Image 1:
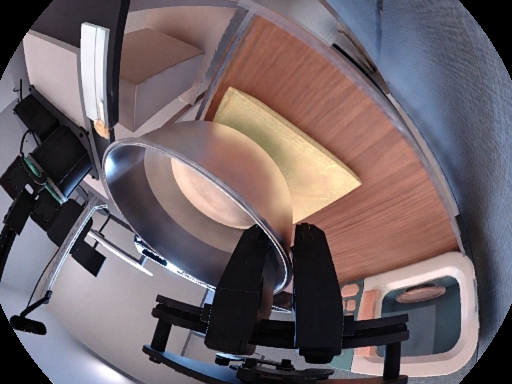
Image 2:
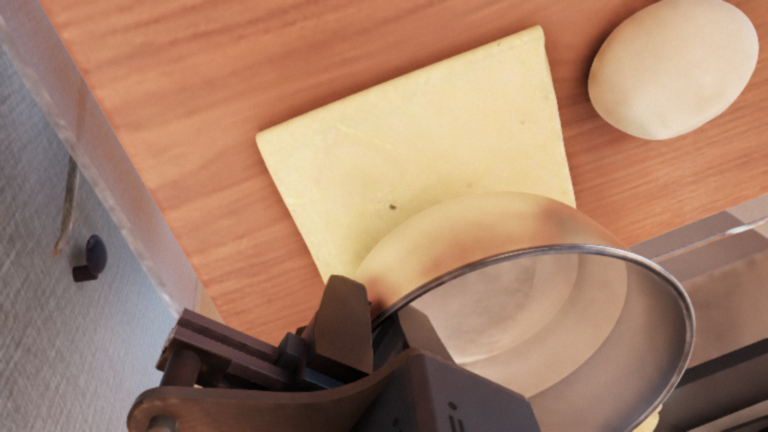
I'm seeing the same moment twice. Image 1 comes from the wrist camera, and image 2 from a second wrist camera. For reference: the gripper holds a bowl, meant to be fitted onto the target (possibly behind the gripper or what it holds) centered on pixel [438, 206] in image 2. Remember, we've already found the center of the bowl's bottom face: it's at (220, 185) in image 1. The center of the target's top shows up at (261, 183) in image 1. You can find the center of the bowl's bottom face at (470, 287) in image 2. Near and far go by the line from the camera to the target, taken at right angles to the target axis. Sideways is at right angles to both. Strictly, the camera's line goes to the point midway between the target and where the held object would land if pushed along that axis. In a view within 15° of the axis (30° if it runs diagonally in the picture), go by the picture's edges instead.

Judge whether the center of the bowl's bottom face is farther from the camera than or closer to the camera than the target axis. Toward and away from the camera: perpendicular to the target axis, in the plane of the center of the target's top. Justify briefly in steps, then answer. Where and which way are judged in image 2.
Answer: Image 2: leading end at (470, 287), target at (438, 206)
Image 1: leading end at (220, 185), target at (261, 183)
Let g be the gap along the axis, d the offset away from image 2's camera, and s the offset to the right in image 2
s ≈ -5.3 mm
In image 2 it looks 32.6 mm out along the axis: 0.53 g + 0.85 d + 0.02 s = 32.6
In image 1 it looks 10.1 mm out along the axis: 0.76 g - 0.07 d + 0.65 s = 10.1
Solving: g = 20.2 mm, d = 25.9 mm
So: farther

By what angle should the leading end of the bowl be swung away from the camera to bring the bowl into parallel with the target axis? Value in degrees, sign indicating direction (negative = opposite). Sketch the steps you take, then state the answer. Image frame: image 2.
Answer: If it were straight, the bowl would be seen about 40° from end-on
It's seen about 47° from end-on
Its rear end leans 47 - 40 = 7° farther from the camera, so its leading end points closer to the camera
So: 7

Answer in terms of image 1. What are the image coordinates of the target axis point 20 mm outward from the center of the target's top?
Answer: (254, 204)

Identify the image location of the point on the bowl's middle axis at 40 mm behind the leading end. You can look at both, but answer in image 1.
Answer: (187, 229)

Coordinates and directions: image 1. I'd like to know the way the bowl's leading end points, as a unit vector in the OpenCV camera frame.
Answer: [0.35, -0.64, 0.69]

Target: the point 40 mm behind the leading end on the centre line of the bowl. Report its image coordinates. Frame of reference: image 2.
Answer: (504, 371)

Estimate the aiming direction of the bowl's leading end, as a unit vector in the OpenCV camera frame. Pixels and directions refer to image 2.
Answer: [-0.17, -0.59, 0.79]

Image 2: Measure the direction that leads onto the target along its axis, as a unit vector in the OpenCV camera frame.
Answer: [-0.20, -0.47, 0.86]

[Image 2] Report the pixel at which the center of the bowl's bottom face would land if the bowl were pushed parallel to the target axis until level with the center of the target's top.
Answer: (454, 259)

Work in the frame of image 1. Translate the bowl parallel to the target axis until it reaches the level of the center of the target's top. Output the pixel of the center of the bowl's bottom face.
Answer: (231, 165)
